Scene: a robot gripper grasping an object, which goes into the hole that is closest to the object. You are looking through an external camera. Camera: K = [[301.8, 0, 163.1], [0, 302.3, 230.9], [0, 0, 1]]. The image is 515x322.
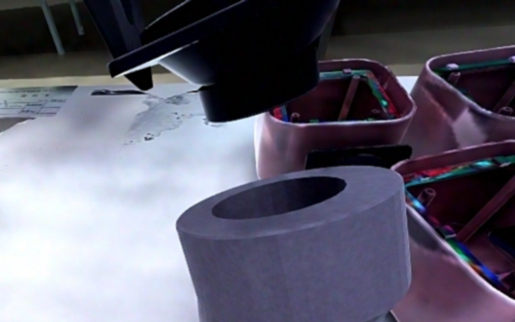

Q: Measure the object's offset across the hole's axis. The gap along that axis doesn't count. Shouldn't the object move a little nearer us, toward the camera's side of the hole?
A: No

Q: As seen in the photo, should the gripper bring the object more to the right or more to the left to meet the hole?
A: It should bring it more to the left.

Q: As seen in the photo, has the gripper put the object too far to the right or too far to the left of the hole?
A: It has put it too far to the right.

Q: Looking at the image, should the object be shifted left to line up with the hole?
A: Yes

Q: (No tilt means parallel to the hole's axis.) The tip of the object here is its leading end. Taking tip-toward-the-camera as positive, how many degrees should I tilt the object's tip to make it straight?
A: 12 degrees
